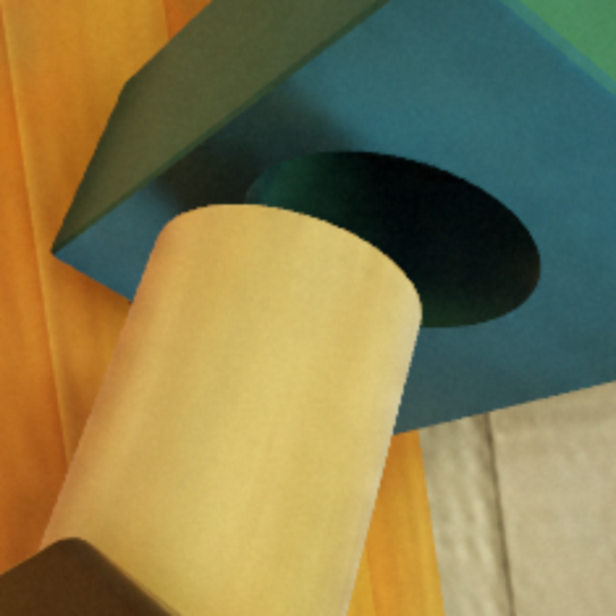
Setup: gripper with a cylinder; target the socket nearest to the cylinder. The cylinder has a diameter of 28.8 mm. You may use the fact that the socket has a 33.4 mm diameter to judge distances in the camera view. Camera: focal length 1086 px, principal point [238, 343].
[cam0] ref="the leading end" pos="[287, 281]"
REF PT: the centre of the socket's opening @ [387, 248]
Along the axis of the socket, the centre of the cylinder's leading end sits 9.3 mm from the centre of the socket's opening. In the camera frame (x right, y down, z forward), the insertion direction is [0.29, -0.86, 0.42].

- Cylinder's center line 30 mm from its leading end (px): [202, 550]
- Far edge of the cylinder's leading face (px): [275, 337]
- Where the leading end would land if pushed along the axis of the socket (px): [311, 210]

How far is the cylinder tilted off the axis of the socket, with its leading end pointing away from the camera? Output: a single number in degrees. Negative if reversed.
-1

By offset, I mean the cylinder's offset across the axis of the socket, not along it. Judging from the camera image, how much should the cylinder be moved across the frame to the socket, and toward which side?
9.2 mm toward the right

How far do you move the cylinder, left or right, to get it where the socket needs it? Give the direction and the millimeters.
9.2 mm right
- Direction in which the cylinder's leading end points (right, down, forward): [0.29, -0.87, 0.41]
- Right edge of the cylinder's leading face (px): [419, 320]

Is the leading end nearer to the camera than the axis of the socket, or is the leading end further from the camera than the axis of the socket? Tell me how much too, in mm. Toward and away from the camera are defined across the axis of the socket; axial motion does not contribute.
Nearer, 3.0 mm

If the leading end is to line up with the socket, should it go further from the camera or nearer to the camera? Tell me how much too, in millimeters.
Further, 3.0 mm
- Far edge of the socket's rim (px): [361, 315]
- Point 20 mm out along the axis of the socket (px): [341, 407]
